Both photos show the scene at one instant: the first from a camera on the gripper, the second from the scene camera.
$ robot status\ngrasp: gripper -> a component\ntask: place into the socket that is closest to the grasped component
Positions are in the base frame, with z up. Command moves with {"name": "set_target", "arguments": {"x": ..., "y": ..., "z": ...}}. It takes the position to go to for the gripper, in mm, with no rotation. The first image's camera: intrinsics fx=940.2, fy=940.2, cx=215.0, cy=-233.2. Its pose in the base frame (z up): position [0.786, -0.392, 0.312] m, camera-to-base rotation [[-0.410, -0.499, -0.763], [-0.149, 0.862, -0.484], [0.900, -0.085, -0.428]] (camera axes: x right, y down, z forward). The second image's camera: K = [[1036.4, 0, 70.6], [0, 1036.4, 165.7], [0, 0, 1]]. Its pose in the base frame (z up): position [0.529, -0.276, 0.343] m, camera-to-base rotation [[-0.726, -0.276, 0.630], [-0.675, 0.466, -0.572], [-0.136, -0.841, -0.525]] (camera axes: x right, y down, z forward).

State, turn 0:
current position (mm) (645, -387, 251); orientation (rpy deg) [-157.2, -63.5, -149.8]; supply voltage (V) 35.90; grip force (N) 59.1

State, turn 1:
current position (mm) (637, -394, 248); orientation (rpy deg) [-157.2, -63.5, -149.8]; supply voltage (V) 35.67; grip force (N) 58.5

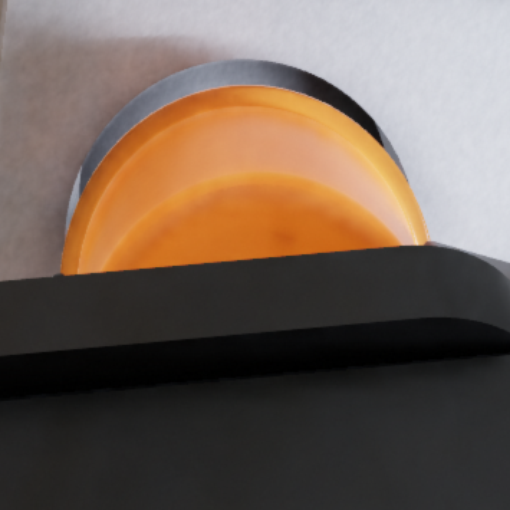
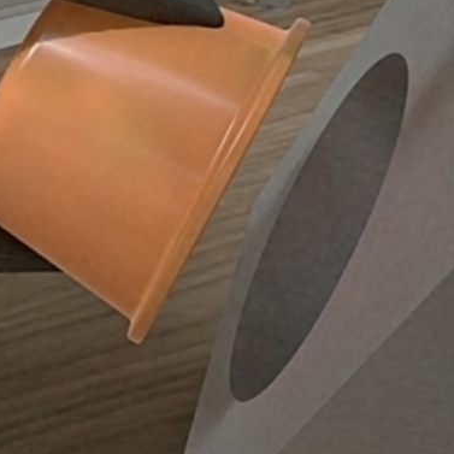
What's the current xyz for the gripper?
(637, -394, 248)
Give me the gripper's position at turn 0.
(645, -387, 251)
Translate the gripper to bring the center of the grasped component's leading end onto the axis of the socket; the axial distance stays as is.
{"name": "set_target", "arguments": {"x": 637, "y": -394, "z": 248}}
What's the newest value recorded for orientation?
[-157.2, -63.5, -149.8]
